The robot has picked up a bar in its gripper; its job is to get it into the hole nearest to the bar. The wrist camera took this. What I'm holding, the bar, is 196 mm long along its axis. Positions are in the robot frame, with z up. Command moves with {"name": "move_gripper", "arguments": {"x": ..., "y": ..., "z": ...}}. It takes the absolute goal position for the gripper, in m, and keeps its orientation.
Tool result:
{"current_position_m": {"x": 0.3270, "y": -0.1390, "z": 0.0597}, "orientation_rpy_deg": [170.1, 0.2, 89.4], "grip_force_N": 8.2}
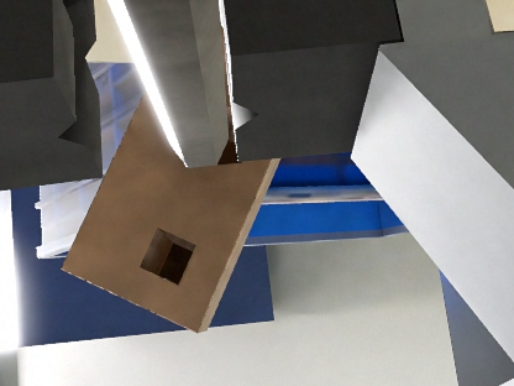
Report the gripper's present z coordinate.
0.0597
